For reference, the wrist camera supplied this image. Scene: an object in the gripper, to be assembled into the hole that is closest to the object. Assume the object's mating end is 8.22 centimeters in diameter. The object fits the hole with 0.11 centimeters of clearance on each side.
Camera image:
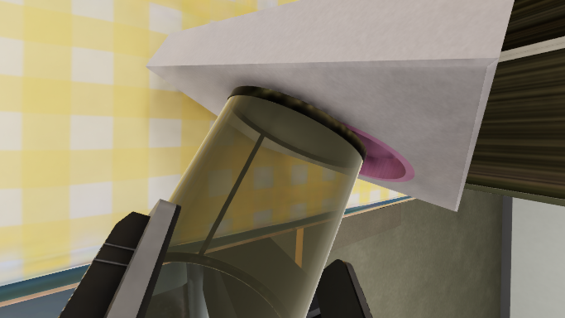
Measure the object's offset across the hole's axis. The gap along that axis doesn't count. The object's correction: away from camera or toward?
Away from the camera.
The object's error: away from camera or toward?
Toward the camera.
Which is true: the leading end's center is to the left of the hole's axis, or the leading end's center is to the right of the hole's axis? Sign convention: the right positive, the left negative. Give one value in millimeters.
-26.1
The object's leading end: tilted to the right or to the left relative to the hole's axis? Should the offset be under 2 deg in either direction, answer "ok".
ok
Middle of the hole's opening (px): [335, 150]
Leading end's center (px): [297, 129]
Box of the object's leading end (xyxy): [231, 85, 366, 161]
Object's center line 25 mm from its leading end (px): [278, 169]
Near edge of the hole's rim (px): [353, 131]
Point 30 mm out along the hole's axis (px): [316, 193]
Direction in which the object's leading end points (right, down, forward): [0.41, -0.88, 0.24]
